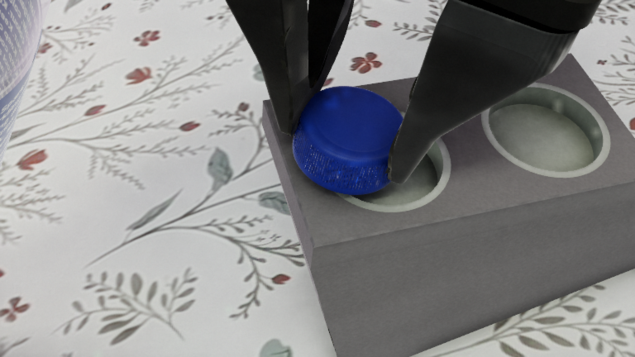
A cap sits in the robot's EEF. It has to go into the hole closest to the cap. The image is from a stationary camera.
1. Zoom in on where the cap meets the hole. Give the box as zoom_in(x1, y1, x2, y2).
zoom_in(190, 0, 510, 320)
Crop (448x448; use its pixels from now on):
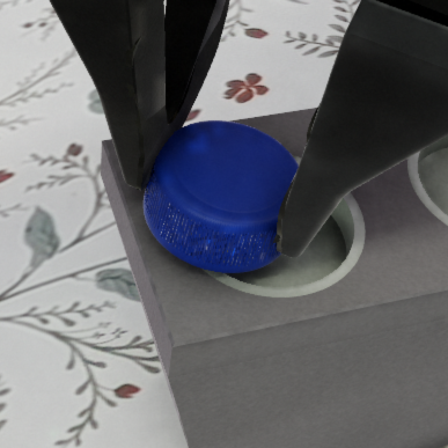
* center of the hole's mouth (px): (269, 219)
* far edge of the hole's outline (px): (280, 159)
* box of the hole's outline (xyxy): [184, 157, 353, 288]
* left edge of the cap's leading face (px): (144, 194)
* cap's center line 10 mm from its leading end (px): (229, 178)
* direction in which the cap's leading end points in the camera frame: [-0.18, 0.64, 0.74]
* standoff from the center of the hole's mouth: 2.7 mm
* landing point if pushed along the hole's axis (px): (216, 223)
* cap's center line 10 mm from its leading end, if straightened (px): (223, 179)

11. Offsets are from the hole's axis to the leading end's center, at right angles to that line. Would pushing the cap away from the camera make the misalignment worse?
No

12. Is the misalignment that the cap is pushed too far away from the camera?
No

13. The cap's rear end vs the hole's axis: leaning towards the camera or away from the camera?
away

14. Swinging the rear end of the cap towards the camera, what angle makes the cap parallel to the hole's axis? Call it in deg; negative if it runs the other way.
3

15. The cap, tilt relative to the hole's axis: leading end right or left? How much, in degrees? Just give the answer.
6 deg left
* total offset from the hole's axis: 11.0 mm
